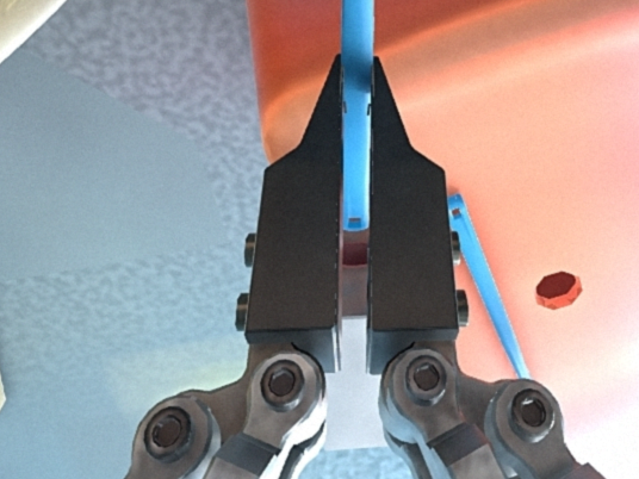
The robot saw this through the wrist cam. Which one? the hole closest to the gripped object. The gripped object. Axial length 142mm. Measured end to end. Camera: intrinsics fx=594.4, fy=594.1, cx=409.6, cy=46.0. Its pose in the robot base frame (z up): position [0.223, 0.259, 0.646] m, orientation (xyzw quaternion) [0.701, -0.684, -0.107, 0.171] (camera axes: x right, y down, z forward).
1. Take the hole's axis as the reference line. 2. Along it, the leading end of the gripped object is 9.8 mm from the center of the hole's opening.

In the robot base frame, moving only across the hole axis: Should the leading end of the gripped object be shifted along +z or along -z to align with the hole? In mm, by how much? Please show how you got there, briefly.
Move right ≈ 0.1 mm, along [0.00, -1.00, 0.00]
Move to the far side ≈ -1.9 mm, along [0.00, 0.00, -1.00]
z: 0.1 × 0.0 + -1.9 × -1.0 = 1.9 mm
Answer: 1.9 mm +z

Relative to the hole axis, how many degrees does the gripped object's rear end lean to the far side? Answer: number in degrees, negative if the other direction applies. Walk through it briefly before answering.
If it were straight, the gripped object would be seen about 51° from end-on
It's seen about 31° from end-on
Its rear end leans 51 - 31 = 20° to the near side, so its leading end points to the far side
Answer: -20

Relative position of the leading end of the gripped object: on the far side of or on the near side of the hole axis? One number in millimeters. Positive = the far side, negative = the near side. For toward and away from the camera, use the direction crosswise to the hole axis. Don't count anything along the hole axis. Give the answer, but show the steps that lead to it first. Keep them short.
Leading end at (354, 223), hole at (354, 254)
Gap along the axis ≈ 9.8 mm
Pushed straight in, it lands at (354, 249)
Its miss has a component of 4.4 px to the far side
Scale that way ≈ 2.36 px/mm
Offset = 4.4 / 2.36 = 1.9 mm
Answer: 1.9

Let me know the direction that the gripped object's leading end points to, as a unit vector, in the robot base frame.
[-0.94, 0.00, -0.33]

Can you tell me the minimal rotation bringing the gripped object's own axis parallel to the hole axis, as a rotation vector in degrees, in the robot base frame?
[0, 20, 0]
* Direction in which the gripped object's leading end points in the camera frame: [-0.07, 0.74, 0.67]
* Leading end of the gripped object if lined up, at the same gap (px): (354, 227)
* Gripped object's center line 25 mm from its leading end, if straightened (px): (354, 150)
